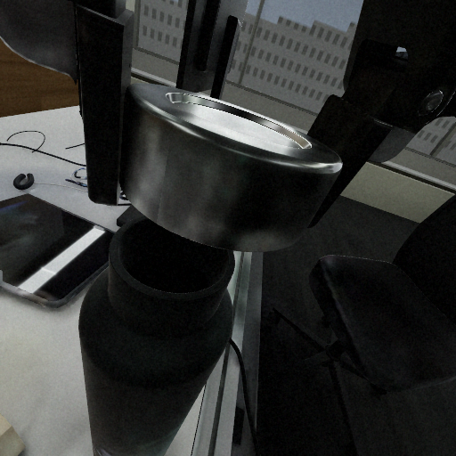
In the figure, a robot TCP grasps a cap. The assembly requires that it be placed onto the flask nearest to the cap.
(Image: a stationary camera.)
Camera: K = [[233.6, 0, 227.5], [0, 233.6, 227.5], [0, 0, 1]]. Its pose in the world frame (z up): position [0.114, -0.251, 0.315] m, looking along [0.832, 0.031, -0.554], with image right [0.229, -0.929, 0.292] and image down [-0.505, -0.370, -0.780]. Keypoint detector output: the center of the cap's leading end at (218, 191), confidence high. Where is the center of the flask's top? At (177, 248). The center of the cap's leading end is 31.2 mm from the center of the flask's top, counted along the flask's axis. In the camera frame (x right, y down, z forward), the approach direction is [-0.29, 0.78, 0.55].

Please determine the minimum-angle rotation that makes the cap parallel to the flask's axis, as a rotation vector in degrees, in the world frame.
[0, -2, 0]

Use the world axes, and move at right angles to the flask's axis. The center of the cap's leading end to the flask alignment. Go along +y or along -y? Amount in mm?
9 mm +y

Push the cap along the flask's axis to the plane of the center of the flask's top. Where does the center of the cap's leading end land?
(196, 261)

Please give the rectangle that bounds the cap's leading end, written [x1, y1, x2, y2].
[119, 154, 304, 253]

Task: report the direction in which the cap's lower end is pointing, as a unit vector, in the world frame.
[-0.03, 0.00, -1.00]

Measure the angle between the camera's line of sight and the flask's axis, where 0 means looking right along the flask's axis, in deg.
48

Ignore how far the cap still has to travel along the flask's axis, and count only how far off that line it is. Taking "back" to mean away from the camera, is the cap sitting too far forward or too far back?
too far forward

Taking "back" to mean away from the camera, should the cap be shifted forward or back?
back

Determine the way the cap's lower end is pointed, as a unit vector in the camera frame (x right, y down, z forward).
[-0.30, 0.80, 0.53]

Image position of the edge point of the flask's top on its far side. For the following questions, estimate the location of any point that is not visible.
(188, 215)

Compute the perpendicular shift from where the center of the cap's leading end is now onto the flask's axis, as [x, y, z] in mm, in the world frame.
[3.1, 9.5, 0.0]

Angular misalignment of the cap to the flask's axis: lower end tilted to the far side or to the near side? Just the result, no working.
near side

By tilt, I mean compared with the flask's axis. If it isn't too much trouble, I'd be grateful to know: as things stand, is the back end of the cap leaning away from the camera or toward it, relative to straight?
Away
